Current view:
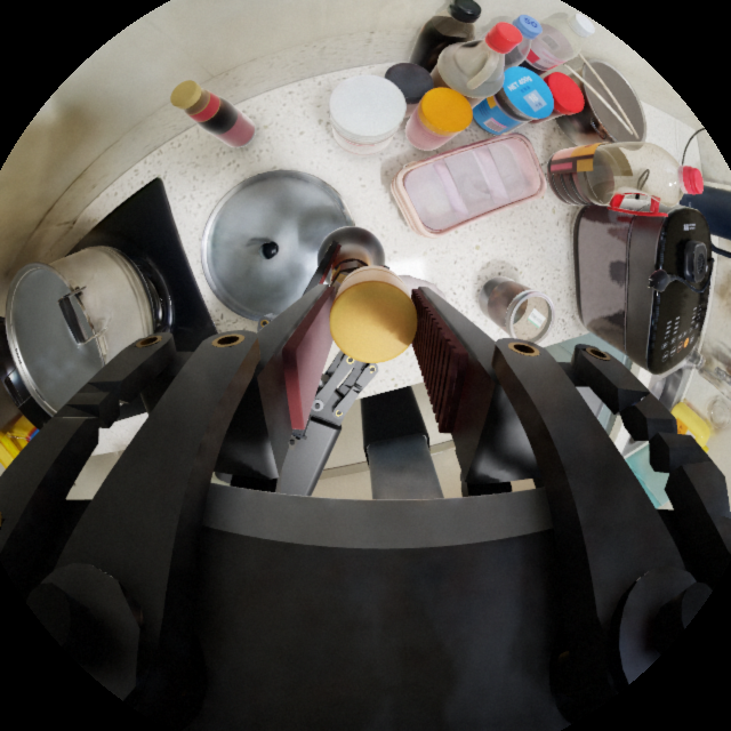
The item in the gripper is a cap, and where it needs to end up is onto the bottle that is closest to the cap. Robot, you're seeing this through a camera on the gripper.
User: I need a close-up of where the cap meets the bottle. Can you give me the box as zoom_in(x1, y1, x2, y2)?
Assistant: zoom_in(290, 270, 410, 390)
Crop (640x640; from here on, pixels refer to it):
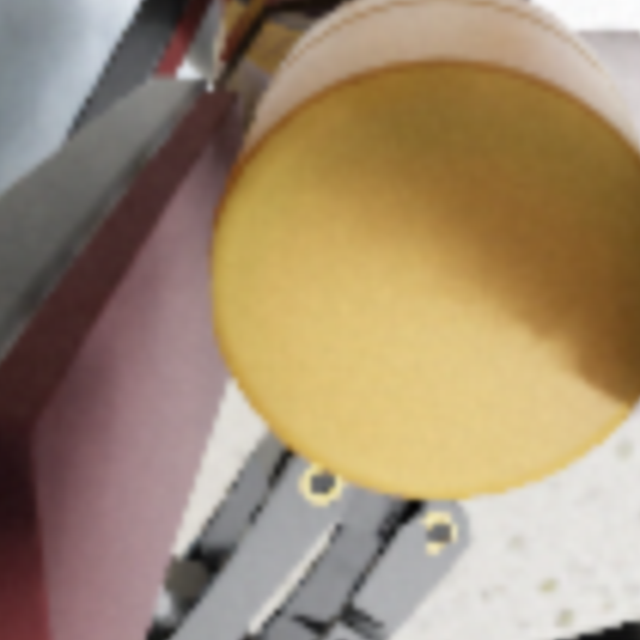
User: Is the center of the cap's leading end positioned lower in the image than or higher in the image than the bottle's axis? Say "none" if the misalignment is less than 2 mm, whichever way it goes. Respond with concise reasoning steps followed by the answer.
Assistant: Leading end at (442, 158), bottle at (335, 104)
Gap along the axis ≈ 40.4 mm
Pushed straight on, it lands at (413, 68)
Its miss has a component of 34.7 px toward the top of the picture
Scale that way ≈ 8.49 px/mm
Offset = 34.7 / 8.49 = 4.1 mm
=> higher
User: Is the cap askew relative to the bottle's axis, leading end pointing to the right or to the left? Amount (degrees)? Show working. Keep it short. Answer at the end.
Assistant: Leading end at (442, 158)
30 mm back along its center line: (443, 287)
If it were straight, that would be at (477, 267)
The difference has a component of 33.4 px to the left
At about 14.15 px/mm, that's 33.4 / 14.15 = 2.4 mm
Its back end leans asin(2.4 / 30) = 5° that way, so its leading end points to the right
=> right, 5°
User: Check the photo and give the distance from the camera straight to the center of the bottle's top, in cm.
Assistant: 17.6 cm
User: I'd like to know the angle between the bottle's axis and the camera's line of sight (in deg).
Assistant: 13°
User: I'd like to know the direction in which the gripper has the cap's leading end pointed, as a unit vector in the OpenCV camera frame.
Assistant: [0.02, -0.51, 0.86]
